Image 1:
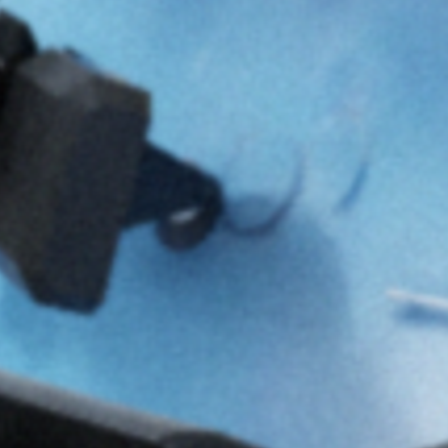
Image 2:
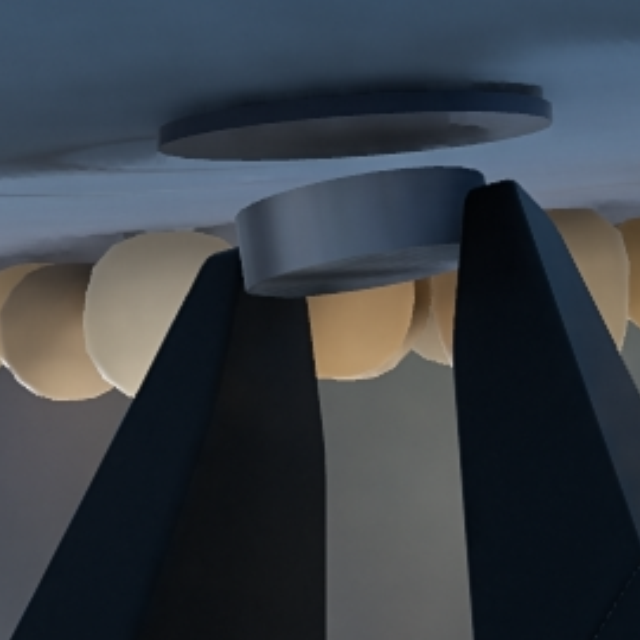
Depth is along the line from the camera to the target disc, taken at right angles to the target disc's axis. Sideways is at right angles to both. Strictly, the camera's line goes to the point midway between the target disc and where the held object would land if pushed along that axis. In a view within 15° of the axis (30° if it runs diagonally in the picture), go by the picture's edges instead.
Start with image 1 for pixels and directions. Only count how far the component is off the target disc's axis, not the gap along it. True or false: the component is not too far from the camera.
True

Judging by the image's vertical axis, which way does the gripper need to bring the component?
Down

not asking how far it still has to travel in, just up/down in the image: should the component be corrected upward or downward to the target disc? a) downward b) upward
a

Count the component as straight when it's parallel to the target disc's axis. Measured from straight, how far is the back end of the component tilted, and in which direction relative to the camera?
7.5°, away from the camera

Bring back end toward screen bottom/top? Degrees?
Toward screen top, 4.7°
